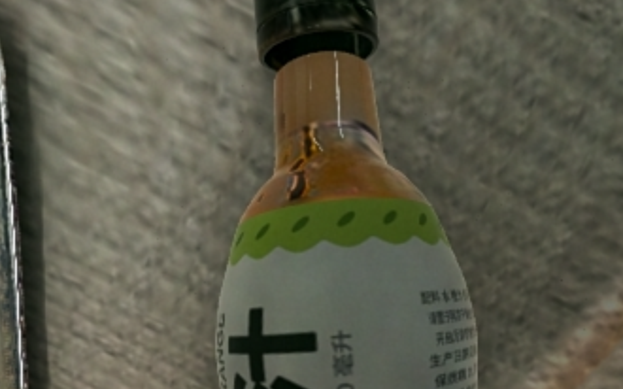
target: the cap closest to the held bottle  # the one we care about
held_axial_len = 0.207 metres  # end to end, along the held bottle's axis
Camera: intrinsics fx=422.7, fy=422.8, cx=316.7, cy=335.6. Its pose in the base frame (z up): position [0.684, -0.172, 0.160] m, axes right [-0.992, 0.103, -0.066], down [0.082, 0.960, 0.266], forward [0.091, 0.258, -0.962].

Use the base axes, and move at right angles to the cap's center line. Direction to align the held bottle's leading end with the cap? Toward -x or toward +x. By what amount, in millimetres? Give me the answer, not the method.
0 mm

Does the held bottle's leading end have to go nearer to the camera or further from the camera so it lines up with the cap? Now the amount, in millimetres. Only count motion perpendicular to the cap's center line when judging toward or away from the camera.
nearer, 2 mm

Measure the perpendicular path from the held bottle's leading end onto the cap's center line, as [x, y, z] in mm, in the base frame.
[0.4, 0.0, 1.9]

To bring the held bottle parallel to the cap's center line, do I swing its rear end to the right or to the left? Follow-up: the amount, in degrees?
0°

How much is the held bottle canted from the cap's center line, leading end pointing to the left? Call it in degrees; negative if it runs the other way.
0

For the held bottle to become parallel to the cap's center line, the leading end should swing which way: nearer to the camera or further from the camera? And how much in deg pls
nearer, 12°

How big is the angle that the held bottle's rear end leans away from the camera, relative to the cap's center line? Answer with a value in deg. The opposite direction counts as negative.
-12

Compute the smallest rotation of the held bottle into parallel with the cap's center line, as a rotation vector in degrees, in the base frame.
[-12, 0, 0]
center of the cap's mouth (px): x=318, y=55
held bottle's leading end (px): x=322, y=81
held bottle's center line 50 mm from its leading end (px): x=338, y=267
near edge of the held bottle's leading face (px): x=320, y=51
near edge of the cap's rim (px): x=316, y=31
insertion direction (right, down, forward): [-0.10, -0.96, -0.26]
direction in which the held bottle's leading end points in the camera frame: [-0.09, -0.99, -0.06]
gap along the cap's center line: 6 mm
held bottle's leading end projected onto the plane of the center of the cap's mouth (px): x=320, y=57
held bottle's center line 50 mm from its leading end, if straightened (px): x=339, y=267
